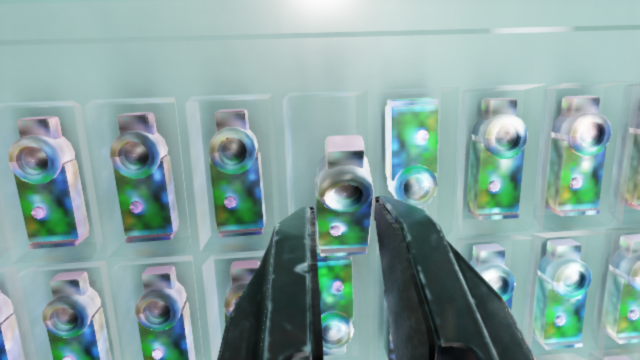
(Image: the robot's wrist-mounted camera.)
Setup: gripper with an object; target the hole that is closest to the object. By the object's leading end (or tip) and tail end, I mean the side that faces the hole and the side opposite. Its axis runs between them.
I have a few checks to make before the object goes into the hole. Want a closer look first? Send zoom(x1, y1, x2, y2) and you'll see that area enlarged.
zoom(150, 40, 470, 360)
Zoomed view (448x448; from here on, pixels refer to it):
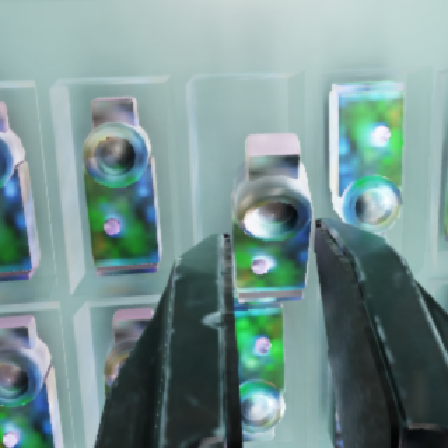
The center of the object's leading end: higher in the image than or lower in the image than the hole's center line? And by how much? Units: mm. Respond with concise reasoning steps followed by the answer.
Leading end at [269, 206], hole at [248, 183]
Gap along the axis ≈ 10.4 mm
Pushed straight in, it lands at [261, 192]
Its miss has a component of 10.0 px toward the bottom of the picture
Scale that way ≈ 5.2 px/mm
Offset = 10.0 / 5.2 = 1.9 mm
=> Lower, 1.9 mm
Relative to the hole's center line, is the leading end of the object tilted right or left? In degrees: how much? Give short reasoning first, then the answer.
Leading end at [269, 206]
10 mm back along its center line: [274, 251]
If it were straight, that would be at [278, 222]
The difference has a component of 2.2 px left
At about 6.29 px/mm, that's 2.2 / 6.29 = 0.3 mm
Its tail end leans asin(0.3 / 10) = 2° that way, so its leading end points right
=> Right, 2°
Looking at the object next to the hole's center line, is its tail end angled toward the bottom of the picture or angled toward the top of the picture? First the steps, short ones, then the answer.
Leading end at [269, 206]
10 mm back along its center line: [274, 251]
If it were straight, that would be at [278, 222]
The difference has a component of 31.5 px toward the bottom of the picture
At about 6.08 px/mm, that's 31.5 / 6.08 = 5.2 mm
Its tail end leans asin(5.2 / 10) = 31° that way, so its leading end points toward the top of the picture
=> Down
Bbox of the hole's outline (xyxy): [185, 69, 305, 288]
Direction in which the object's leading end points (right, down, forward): [-0.04, -0.70, 0.71]
